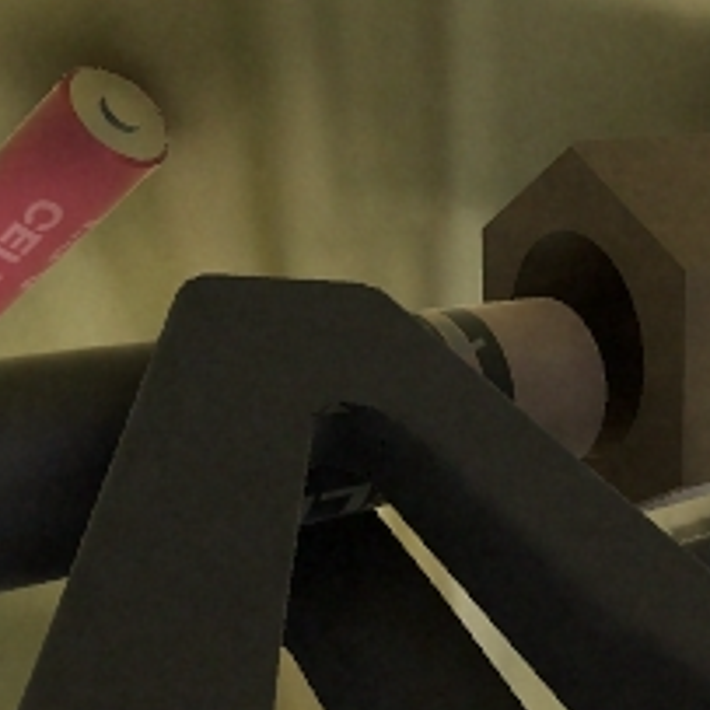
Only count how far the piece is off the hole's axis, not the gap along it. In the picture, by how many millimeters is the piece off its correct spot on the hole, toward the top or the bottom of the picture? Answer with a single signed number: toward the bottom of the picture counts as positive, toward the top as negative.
+2.8 mm
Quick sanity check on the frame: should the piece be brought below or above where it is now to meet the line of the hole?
Above
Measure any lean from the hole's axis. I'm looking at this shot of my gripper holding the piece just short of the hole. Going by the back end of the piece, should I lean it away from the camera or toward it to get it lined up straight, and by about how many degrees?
Away from the camera, 6°
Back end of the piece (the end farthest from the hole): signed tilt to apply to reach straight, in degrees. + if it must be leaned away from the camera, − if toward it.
6°
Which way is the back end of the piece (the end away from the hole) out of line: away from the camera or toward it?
Toward it
